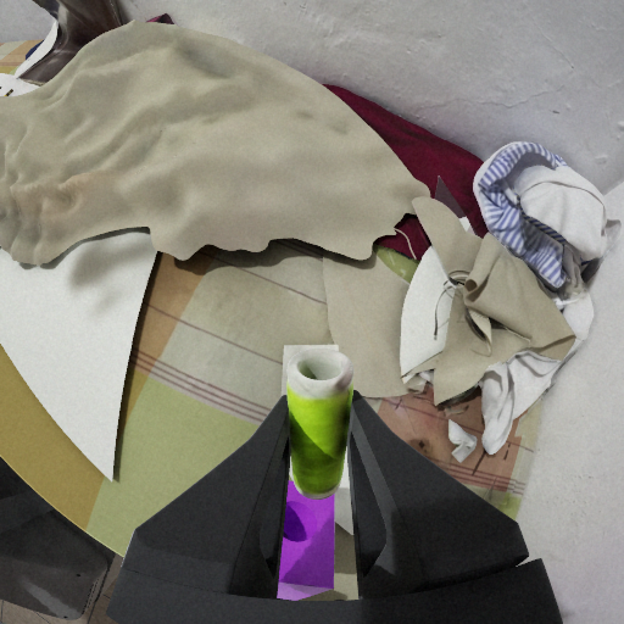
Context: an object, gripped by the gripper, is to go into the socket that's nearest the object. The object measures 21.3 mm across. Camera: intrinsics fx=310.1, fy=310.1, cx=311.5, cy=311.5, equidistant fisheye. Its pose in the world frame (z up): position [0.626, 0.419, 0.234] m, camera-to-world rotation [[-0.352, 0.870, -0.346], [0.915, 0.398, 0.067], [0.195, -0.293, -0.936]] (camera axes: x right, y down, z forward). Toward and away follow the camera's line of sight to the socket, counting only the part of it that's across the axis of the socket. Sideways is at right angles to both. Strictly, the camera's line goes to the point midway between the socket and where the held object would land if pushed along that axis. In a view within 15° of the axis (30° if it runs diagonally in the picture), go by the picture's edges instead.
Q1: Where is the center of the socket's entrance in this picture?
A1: (295, 521)
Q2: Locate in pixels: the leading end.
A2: (317, 481)
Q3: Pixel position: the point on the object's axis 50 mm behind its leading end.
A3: (319, 401)
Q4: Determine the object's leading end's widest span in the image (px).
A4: 47 px
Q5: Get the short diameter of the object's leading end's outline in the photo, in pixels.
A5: 37 px
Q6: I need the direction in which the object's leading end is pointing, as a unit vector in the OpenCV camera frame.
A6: [-0.01, 0.89, 0.45]
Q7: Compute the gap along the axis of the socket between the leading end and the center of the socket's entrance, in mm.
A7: 25 mm
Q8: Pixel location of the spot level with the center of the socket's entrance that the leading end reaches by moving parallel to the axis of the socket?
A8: (297, 502)
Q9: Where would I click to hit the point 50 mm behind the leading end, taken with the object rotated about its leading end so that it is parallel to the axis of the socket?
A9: (375, 412)
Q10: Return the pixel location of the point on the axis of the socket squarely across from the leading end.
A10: (315, 501)
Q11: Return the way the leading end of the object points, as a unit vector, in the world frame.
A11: [0.62, 0.38, -0.68]
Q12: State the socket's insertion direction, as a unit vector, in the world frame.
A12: [0.68, 0.00, -0.73]
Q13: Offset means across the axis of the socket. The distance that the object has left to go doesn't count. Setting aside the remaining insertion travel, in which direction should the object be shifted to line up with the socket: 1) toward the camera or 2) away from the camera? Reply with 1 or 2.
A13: 1
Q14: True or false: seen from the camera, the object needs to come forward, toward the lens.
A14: True
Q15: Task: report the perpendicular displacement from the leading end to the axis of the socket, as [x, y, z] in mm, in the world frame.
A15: [7.8, 0.7, 7.3]
